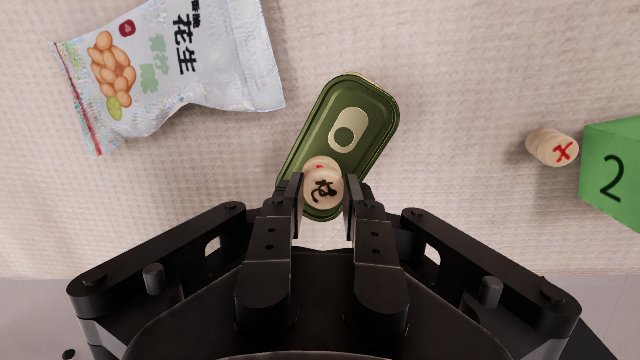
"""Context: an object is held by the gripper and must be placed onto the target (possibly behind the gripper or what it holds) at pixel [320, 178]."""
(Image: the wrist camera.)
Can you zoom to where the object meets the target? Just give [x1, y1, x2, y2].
[270, 130, 370, 230]
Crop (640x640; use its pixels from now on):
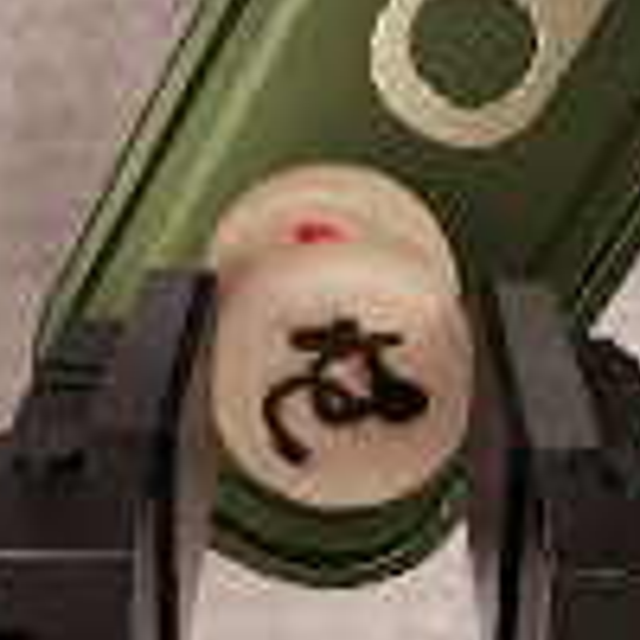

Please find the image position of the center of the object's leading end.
[343, 352]

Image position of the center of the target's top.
[322, 310]

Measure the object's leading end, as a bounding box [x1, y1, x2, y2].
[218, 233, 468, 465]

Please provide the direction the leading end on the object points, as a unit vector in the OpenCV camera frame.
[0.02, -0.36, 0.93]

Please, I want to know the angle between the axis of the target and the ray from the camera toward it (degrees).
23 deg

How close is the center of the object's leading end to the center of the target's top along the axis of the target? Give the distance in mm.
2.0 mm

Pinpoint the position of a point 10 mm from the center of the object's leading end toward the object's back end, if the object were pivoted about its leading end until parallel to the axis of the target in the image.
[330, 397]

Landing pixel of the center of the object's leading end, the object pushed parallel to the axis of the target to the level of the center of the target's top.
[345, 344]

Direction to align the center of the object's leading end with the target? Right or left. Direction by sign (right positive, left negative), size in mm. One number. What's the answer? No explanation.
-3.0

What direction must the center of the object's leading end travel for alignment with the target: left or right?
left

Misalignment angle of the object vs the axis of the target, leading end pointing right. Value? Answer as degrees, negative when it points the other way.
-6

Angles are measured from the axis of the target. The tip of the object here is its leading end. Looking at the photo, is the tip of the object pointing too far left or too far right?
It's pointing too far left.

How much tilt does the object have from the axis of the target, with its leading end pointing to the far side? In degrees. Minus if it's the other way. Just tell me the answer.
3

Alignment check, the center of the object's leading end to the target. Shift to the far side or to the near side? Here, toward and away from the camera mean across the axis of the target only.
near side

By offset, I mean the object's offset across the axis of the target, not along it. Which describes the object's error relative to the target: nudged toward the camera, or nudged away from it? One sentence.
It's nudged away from the camera.
